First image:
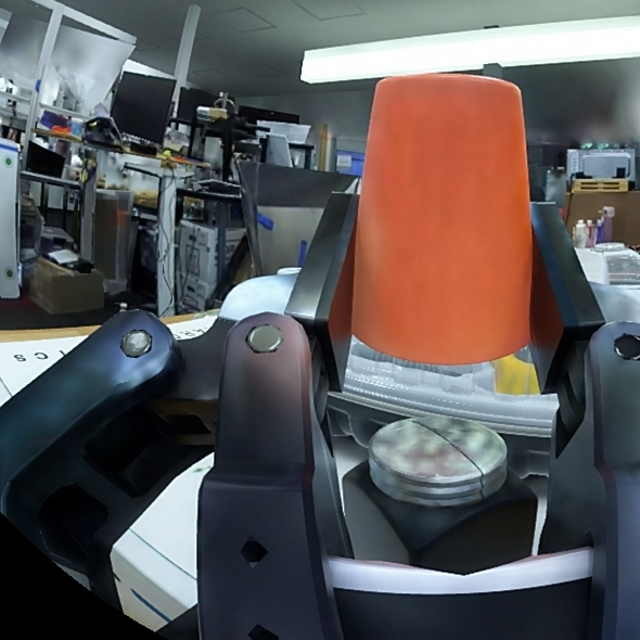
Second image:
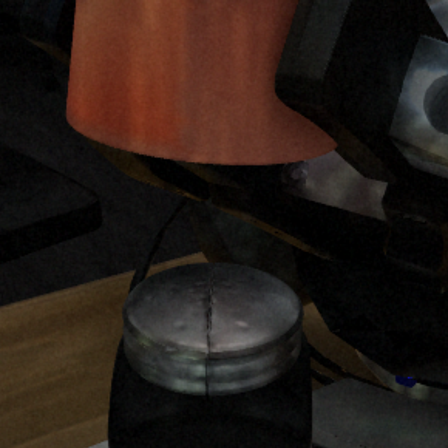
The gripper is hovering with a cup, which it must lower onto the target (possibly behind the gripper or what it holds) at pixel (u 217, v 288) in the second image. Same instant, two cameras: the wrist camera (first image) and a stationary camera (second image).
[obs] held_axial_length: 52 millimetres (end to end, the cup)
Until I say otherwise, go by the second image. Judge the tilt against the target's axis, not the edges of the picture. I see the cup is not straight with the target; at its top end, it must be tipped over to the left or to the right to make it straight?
It must be tipped to the left.
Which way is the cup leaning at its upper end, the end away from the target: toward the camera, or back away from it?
Back away from it
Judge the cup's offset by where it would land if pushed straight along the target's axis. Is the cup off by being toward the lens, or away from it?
Toward the lens, 3.1 mm.
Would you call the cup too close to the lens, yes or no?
Yes
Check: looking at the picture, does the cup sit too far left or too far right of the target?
Too far left
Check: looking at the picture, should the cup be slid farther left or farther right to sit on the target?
Farther right
